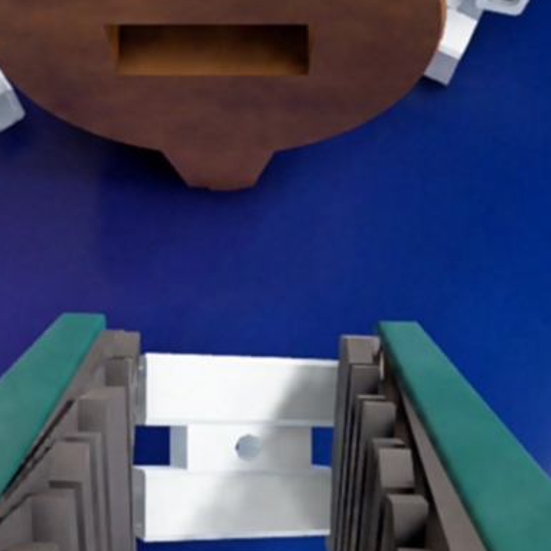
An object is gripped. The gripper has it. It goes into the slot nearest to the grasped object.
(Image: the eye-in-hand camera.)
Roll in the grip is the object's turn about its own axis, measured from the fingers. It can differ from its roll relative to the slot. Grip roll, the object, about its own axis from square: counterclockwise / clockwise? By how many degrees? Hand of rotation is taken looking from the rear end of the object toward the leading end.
Clockwise, 17.8°
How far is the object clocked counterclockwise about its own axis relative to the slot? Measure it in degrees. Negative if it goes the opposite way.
-18.3
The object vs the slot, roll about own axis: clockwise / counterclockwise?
Clockwise
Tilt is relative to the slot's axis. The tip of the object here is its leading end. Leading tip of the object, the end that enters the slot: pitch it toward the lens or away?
Away
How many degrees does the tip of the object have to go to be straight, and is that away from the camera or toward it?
7.7°, away from the camera
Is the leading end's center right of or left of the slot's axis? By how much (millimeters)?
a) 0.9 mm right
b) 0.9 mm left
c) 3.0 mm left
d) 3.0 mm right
d
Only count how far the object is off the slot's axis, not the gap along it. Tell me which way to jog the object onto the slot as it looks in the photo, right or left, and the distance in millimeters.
Left, 3.0 millimeters
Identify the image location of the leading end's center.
x=237, y=359
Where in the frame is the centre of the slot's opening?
x=211, y=51
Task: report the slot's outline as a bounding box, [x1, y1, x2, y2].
[103, 24, 315, 75]
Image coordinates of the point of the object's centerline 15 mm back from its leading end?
x=236, y=509
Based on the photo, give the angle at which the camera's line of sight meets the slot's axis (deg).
57.4°
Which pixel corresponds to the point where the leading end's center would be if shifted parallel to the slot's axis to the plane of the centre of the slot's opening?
x=239, y=51
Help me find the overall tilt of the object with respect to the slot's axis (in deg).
7.7°
